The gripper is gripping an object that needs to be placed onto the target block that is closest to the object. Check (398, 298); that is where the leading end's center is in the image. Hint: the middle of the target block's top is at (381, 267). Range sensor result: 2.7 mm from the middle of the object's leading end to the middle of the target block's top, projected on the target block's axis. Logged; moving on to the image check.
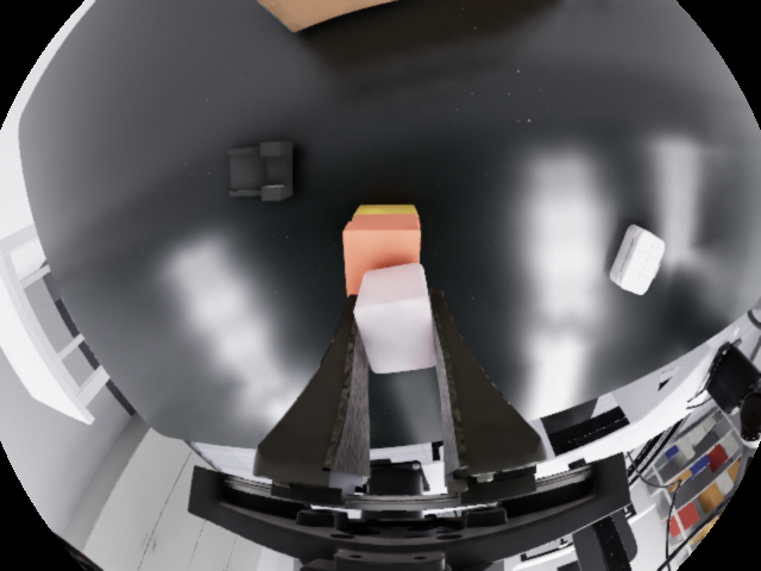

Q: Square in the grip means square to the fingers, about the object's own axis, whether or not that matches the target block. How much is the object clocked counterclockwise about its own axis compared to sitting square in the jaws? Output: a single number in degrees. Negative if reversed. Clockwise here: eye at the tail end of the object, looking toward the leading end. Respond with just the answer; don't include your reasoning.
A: 5
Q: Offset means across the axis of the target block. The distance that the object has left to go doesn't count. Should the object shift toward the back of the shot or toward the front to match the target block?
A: Toward the front
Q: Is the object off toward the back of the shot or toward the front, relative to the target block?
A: Toward the back
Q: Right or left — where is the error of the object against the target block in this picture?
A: Right
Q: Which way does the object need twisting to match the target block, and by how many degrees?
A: Clockwise, 11°
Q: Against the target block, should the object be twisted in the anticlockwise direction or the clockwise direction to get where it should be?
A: clockwise
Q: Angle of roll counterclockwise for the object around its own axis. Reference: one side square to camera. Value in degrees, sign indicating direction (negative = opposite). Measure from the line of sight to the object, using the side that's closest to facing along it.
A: 11
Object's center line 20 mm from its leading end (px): (398, 323)
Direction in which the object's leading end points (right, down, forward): [0.07, -0.45, 0.89]
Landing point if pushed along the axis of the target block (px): (398, 295)
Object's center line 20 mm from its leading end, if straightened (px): (399, 323)
